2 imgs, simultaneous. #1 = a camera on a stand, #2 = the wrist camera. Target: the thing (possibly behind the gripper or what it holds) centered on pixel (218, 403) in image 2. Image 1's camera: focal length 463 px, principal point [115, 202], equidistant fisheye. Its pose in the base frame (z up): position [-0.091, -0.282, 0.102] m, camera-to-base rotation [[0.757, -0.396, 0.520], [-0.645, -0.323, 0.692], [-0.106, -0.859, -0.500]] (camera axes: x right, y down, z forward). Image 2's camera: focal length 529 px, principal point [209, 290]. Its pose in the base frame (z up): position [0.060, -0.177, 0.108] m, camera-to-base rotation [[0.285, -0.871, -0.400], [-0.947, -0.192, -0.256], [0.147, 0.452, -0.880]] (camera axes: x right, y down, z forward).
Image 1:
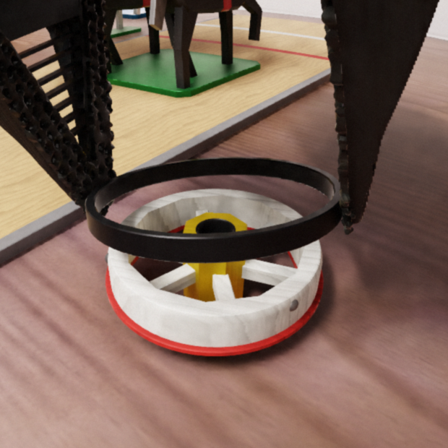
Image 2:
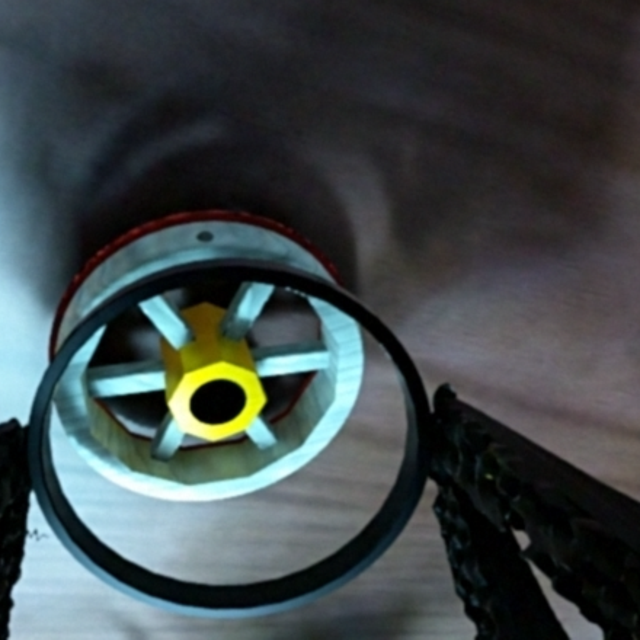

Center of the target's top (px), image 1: [215, 229]
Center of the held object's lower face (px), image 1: [214, 207]
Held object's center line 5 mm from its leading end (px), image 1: [213, 190]
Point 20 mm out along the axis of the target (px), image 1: [215, 169]
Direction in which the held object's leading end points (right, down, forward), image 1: [0.12, 0.95, 0.30]
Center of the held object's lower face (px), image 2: [229, 443]
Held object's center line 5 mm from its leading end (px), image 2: [230, 459]
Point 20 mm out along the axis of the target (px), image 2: [237, 479]
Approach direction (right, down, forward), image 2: [-0.15, -0.45, 0.88]
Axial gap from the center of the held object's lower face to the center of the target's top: 9.2 mm
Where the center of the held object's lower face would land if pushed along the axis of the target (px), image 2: [221, 411]
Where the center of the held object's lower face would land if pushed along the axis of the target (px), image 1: [214, 233]

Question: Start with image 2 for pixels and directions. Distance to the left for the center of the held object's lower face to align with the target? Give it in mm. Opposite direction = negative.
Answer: 0.1

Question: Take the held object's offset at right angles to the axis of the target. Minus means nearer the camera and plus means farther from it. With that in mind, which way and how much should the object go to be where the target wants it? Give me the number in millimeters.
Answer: -2.2 mm

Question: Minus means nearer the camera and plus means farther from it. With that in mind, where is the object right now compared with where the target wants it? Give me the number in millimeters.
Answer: +2.2 mm

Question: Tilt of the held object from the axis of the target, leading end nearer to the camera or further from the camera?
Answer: Further

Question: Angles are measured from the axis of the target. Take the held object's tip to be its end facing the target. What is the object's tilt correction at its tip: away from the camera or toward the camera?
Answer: The tip needs 11° toward the camera.

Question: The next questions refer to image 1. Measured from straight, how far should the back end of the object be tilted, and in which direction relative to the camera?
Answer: 12°, toward the camera

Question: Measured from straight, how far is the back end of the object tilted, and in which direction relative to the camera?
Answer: 12°, away from the camera
